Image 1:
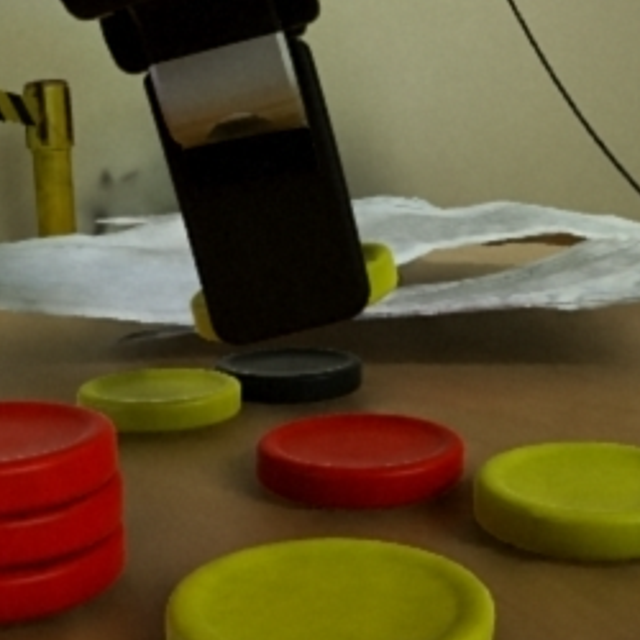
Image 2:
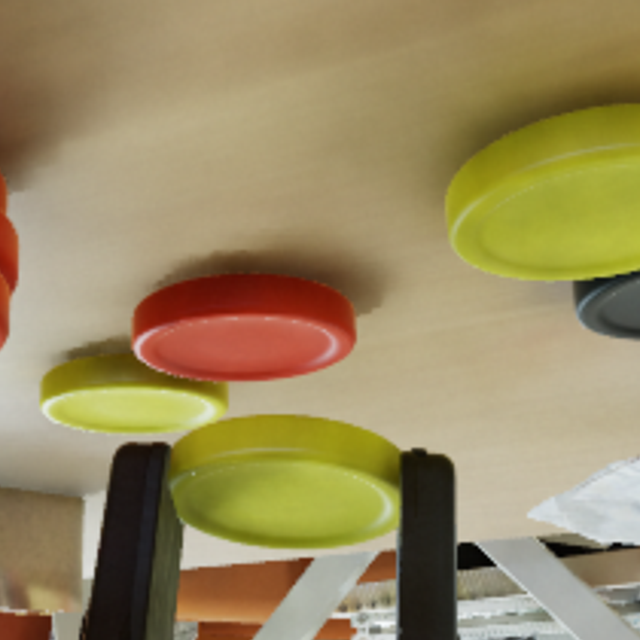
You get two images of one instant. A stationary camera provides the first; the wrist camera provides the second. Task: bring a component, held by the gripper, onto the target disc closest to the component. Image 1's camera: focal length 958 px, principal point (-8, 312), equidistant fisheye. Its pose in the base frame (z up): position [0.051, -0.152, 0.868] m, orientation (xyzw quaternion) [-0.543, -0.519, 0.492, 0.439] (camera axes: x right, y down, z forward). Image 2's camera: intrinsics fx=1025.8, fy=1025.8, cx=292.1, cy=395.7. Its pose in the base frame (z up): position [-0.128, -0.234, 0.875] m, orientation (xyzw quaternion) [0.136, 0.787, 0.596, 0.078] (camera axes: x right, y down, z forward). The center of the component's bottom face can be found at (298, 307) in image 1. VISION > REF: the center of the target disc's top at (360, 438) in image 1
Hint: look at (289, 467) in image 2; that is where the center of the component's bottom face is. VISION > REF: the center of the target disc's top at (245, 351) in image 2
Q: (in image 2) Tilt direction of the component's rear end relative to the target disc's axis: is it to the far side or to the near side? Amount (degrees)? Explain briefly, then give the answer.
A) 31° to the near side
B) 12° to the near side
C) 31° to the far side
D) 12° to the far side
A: If it were straight, the component would be seen about 78° from end-on
It's seen about 66° from end-on
Its rear end leans 78 - 66 = 12° to the near side, so its leading end points to the far side
=> B

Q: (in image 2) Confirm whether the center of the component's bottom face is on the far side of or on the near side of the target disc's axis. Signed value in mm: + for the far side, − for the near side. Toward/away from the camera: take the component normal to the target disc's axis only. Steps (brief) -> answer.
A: Image 2: leading end at (289, 467), target disc at (245, 351)
Image 1: leading end at (298, 307), target disc at (360, 438)
Let g be the gap along the axis, d the offset away from image 2's camera, and s the offset to the right in image 2
s ≈ 5.4 mm
In image 2 it looks 15.1 mm out along the axis: 0.95 g + 0.32 d - 0.01 s = 15.1
In image 1 it looks -9.3 mm across the axis (right is positive): 1.0 d - 0.02 s = -9.3
Solving: g = 19.0 mm, d = -9.2 mm
=> -9.2

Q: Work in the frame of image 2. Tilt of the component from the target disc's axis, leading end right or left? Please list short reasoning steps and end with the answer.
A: Leading end at (289, 467)
10 mm back along its center line: (285, 541)
If it were straight, that would be at (292, 545)
The difference has a component of 6.9 px left
At about 8.0 px/mm, that's 6.9 / 8.0 = 0.9 mm
Its rear end leans asin(0.9 / 10) = 5° that way, so its leading end points right
=> Right

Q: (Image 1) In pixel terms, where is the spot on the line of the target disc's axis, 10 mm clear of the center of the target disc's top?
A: (360, 372)

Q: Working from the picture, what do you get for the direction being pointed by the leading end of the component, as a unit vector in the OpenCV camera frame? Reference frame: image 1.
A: [0.30, 0.94, 0.13]

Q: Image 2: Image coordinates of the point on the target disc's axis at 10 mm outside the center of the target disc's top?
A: (247, 419)

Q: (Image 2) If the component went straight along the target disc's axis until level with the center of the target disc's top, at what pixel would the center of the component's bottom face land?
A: (283, 328)

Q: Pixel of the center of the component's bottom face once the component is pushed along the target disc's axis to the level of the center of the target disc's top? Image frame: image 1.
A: (300, 429)

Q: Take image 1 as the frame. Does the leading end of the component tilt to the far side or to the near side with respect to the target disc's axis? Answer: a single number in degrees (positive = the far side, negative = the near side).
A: 5

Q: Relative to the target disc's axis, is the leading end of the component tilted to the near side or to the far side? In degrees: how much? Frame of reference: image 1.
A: Far side, 5°

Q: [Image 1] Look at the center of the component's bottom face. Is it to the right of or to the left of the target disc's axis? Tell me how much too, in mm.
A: Left, 9.1 mm
